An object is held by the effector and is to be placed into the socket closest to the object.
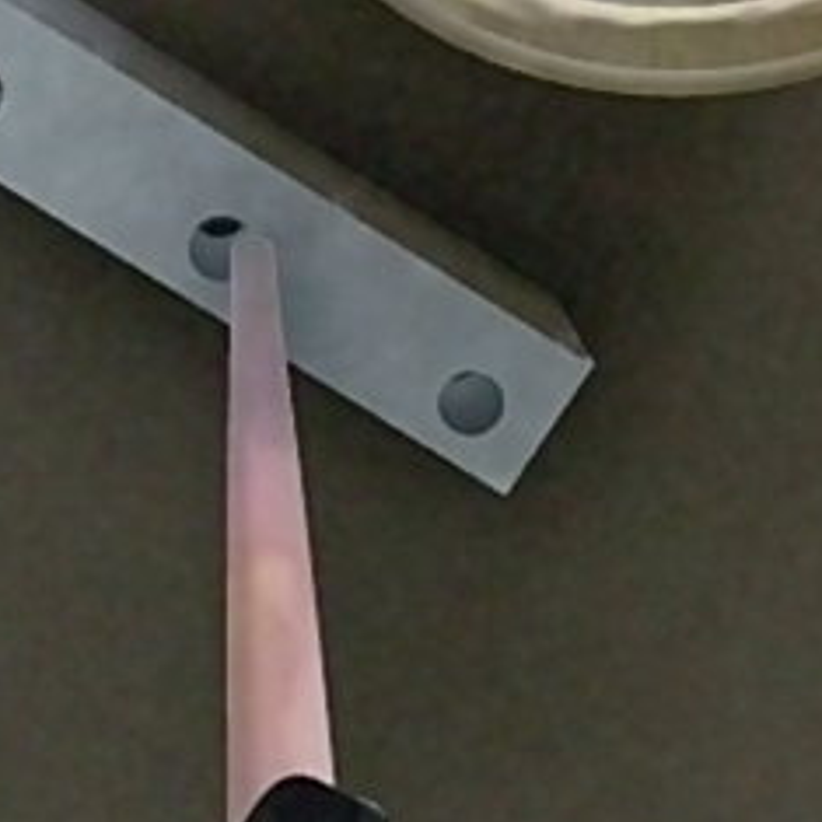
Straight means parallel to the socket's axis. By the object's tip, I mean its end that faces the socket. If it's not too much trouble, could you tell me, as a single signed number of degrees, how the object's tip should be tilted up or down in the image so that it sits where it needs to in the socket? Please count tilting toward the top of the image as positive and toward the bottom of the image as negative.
-4°
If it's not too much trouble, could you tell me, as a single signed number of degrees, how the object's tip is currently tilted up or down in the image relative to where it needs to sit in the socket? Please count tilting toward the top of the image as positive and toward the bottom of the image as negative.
+4°
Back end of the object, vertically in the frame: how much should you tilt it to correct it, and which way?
4°, up
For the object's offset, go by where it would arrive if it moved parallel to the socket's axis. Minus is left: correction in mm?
-3 mm
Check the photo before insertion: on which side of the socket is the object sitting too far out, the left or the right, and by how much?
The right, 3 mm
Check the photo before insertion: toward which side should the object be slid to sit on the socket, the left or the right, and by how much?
The left, 3 mm
